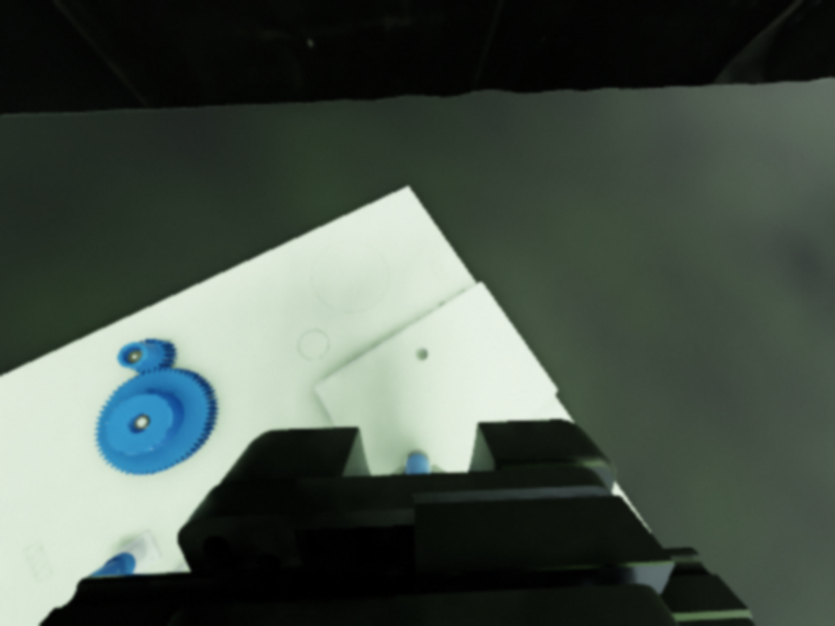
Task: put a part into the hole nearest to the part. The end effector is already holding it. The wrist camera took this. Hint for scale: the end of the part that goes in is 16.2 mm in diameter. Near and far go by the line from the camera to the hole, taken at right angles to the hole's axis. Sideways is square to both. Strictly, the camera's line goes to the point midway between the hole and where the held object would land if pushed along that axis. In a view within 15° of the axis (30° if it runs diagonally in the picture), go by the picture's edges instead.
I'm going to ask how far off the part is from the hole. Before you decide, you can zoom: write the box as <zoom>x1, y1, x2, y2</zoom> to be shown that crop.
<zoom>330, 360, 500, 530</zoom>
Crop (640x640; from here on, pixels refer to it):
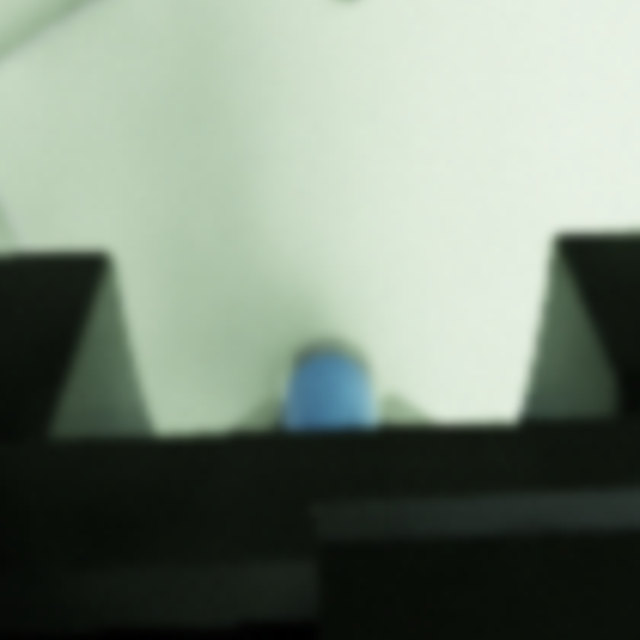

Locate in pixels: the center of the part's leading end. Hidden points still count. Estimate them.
(329, 401)

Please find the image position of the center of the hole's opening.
(328, 388)

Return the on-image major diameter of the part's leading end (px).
103

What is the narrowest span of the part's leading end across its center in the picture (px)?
91

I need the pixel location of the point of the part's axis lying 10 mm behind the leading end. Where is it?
(329, 424)

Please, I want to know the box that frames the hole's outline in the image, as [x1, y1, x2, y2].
[282, 337, 374, 441]

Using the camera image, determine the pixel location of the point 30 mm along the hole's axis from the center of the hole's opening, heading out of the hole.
(357, 459)

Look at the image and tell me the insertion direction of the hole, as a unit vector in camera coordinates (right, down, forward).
[-0.15, 0.22, 0.96]

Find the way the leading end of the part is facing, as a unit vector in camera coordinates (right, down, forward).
[-0.01, 0.22, 0.98]

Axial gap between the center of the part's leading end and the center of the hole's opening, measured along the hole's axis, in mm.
Can't tell exactly from this far: roughly 0 to 16 mm. A closer look would help.

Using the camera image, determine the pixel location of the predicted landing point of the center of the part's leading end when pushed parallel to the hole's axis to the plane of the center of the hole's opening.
(325, 391)
